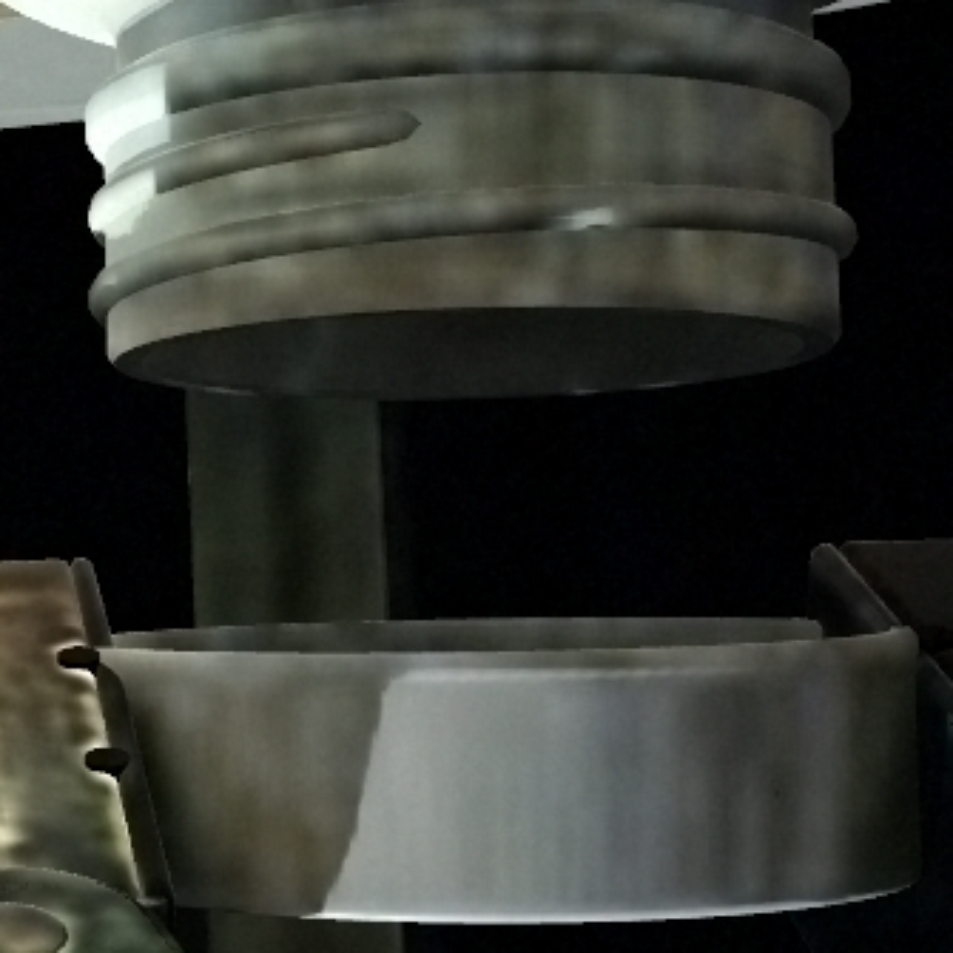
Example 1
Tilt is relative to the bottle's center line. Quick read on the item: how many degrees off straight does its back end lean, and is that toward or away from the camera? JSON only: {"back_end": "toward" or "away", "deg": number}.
{"back_end": "away", "deg": 5}
